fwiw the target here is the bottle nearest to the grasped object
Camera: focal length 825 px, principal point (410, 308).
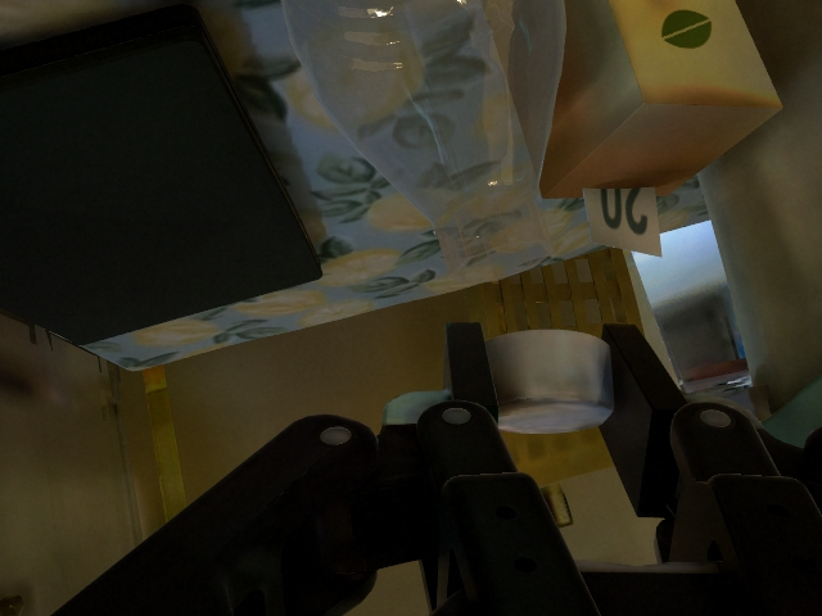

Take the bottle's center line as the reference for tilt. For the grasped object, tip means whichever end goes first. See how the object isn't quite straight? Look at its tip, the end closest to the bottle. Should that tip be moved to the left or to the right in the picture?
Left
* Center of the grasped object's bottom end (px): (540, 351)
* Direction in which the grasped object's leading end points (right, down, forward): [0.01, -0.93, 0.38]
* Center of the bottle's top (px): (501, 263)
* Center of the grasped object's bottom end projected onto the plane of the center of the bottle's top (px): (513, 260)
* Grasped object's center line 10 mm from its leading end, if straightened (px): (555, 398)
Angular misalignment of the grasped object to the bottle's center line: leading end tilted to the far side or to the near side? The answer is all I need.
Far side
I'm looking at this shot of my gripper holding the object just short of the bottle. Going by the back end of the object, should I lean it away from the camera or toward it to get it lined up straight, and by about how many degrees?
Away from the camera, 8°
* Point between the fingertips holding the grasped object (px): (537, 365)
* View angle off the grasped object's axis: 71 degrees
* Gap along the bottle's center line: 20.4 mm
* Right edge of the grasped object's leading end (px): (612, 346)
